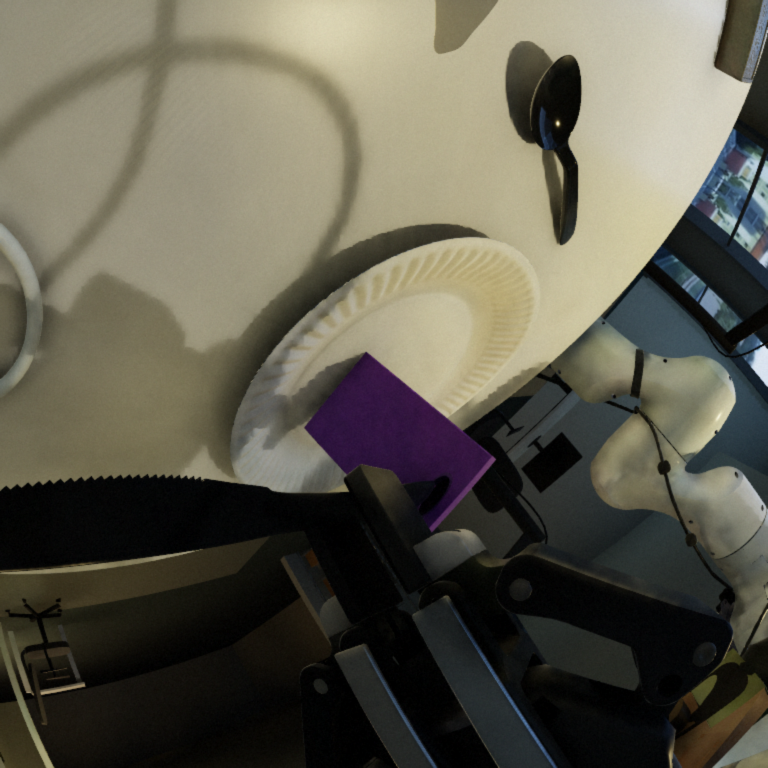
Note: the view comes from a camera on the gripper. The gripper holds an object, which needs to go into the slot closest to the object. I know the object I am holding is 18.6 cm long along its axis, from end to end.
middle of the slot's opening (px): [430, 497]
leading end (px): [425, 496]
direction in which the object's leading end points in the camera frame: [0.41, 0.21, 0.89]
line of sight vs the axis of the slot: 15°
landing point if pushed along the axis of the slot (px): [426, 496]
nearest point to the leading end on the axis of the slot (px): [429, 497]
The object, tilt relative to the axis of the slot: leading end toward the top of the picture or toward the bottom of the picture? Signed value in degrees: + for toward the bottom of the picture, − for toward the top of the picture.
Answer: -4
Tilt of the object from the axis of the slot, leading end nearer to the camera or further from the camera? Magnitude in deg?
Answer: 2° nearer
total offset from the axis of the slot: 2 mm
